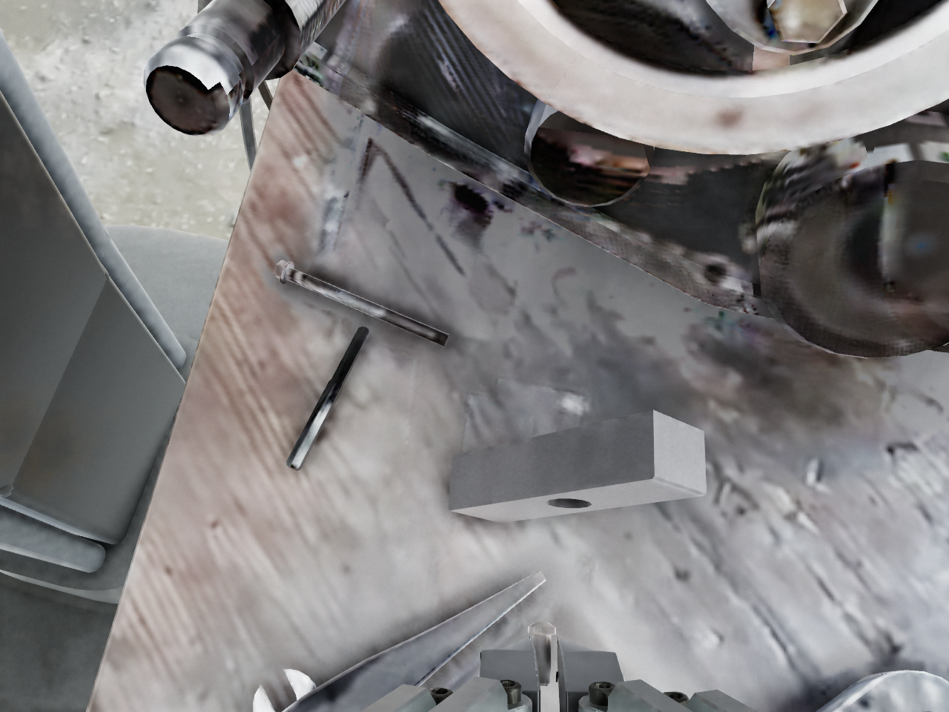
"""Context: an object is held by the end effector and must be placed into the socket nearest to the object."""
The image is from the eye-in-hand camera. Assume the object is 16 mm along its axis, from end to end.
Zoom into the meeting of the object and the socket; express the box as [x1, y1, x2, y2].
[340, 392, 660, 712]
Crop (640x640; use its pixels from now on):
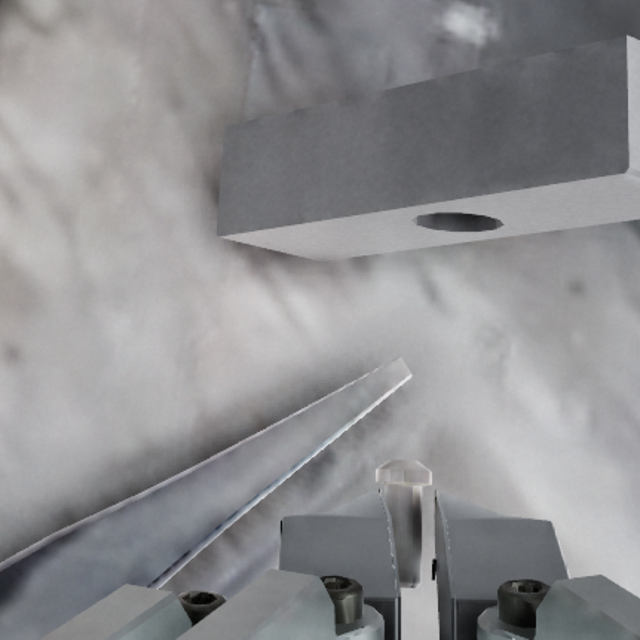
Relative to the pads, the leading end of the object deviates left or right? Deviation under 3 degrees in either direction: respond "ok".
ok
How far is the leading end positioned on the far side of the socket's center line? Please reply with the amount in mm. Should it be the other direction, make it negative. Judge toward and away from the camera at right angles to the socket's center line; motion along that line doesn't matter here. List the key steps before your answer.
Leading end at (403, 460), socket at (457, 222)
Gap along the axis ≈ 33.1 mm
Pushed straight in, it lands at (411, 216)
Its miss has a component of 3.9 px toward the camera
Scale that way ≈ 1.48 px/mm
Offset = 3.9 / 1.48 = 2.6 mm
Answer: -2.6
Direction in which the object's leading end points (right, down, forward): [0.04, -0.93, 0.36]
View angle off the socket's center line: 78 degrees
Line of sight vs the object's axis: 87 degrees
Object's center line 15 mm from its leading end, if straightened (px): (400, 580)
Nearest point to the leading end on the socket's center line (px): (452, 465)
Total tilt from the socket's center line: 2 degrees
